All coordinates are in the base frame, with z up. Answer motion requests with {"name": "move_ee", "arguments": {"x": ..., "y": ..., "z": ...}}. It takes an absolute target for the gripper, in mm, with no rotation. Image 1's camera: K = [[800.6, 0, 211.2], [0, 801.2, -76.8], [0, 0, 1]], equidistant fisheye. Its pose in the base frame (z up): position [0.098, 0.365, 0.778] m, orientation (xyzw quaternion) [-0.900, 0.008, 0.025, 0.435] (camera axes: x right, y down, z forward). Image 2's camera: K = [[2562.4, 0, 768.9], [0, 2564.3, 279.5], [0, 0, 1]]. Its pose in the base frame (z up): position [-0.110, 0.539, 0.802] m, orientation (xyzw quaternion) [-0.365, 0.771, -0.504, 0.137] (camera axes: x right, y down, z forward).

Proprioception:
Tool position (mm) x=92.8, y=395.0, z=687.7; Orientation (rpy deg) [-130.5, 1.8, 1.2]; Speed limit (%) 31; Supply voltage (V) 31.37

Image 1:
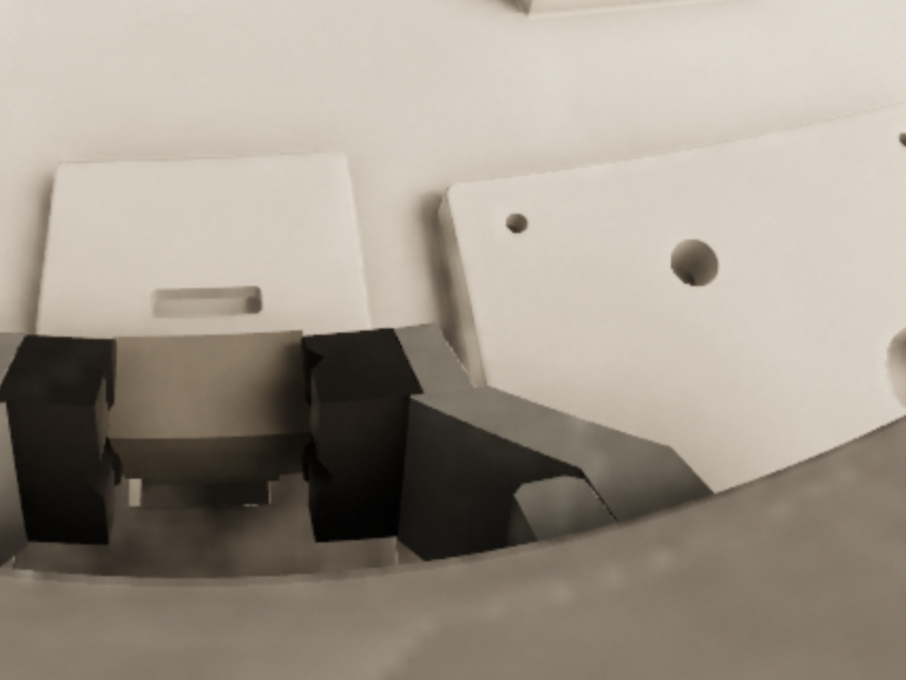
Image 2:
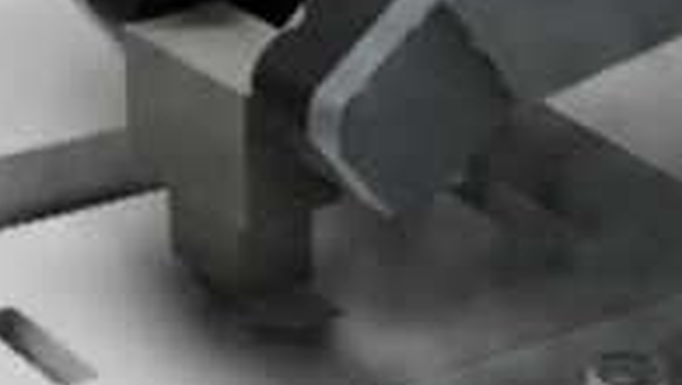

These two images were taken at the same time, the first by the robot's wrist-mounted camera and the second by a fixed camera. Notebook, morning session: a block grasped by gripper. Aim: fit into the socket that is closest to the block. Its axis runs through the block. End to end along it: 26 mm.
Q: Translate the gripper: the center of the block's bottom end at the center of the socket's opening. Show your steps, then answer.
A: Now at x=92.8, y=395.0, z=687.7
Move by x=-2.1, y=-1.8, z=-2.5
x: 92.8 - 2.1 = 90.7
y: 395.0 - 1.8 = 393.2
z: 687.7 - 2.5 = 685.2
Answer: {"name": "move_ee", "arguments": {"x": 90.7, "y": 393.2, "z": 685.2}}
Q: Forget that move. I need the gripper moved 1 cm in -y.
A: {"name": "move_ee", "arguments": {"x": 92.8, "y": 385.0, "z": 687.7}}
